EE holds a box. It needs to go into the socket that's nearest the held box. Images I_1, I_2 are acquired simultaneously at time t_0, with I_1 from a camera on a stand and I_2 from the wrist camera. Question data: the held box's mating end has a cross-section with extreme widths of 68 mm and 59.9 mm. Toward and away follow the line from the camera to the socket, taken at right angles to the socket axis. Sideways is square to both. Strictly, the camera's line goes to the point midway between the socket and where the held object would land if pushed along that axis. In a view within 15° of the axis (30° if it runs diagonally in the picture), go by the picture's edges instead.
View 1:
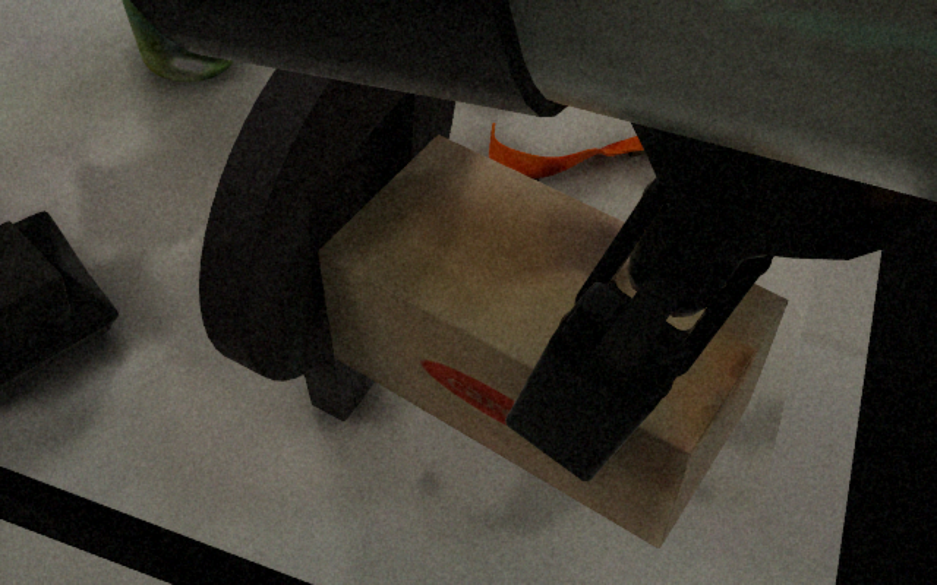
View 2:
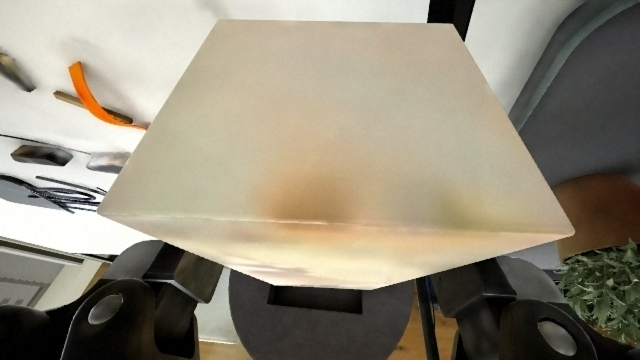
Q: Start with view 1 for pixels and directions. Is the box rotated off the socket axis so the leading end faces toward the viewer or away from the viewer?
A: Away

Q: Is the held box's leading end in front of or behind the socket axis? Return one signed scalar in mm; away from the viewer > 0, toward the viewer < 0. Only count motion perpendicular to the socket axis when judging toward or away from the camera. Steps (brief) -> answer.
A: View 1: leading end at (384, 247), socket at (363, 202)
View 2: leading end at (323, 243), socket at (317, 263)
Let g be the gap along the axis, d the offset away from view 1's camera, and s the offset downward in view 1
s ≈ 11.6 mm
In view 1 it looks 13.5 mm out along the axis: 0.93 g + 0.36 d - 0.01 s = 13.5
In view 2 it looks 10.4 mm out along the axis: 0.25 g + 0.96 d + 0.1 s = 10.4
Solving: g = 12.1 mm, d = 6.5 mm
Answer: 6.5

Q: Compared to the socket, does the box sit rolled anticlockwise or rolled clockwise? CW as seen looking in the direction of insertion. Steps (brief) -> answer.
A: Across its leading end, its midline runs from (325, 307) to (439, 191)
Matched to the socket, that would run from (325, 305) to (439, 194)
So it's rolled about 3° anticlockwise
Answer: Anticlockwise

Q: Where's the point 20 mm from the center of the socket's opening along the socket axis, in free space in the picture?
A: (412, 224)

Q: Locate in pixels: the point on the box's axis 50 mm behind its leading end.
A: (500, 308)

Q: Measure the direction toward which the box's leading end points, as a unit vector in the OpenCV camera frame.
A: [-0.83, -0.44, 0.35]

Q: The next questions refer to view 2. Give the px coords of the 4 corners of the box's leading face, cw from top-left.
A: (285, 206), (365, 209), (371, 290), (273, 285)

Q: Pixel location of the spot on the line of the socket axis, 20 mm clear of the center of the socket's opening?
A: (314, 257)

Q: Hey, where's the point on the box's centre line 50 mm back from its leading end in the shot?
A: (325, 221)

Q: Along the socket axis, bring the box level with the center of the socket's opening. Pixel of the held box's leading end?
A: (325, 248)

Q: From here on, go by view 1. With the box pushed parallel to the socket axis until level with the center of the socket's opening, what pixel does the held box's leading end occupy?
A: (356, 233)

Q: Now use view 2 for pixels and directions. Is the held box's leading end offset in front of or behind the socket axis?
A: Behind

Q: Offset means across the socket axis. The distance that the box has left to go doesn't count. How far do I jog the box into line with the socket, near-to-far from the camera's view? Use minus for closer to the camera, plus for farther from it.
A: -8.7 mm
